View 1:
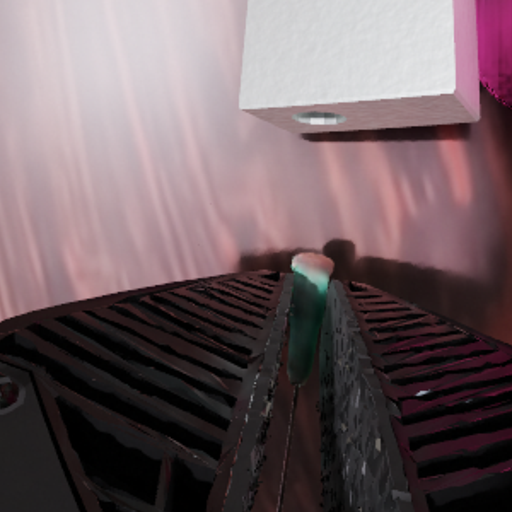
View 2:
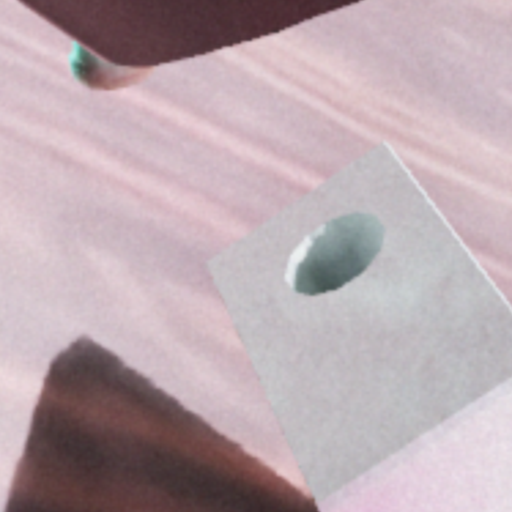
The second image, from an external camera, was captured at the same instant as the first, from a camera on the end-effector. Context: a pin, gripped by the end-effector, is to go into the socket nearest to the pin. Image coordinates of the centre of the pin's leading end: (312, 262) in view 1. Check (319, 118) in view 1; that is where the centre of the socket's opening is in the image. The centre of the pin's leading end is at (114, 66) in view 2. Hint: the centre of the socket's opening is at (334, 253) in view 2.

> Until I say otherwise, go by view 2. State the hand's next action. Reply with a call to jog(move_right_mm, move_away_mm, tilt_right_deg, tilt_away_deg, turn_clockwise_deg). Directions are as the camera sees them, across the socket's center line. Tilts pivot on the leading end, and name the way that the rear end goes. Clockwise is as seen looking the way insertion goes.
jog(4.7, -2.7, -25, 10, 0)
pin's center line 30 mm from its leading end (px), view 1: (290, 441)
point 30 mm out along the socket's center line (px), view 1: (311, 306)
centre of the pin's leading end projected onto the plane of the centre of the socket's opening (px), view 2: (275, 273)
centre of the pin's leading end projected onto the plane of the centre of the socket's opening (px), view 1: (318, 125)
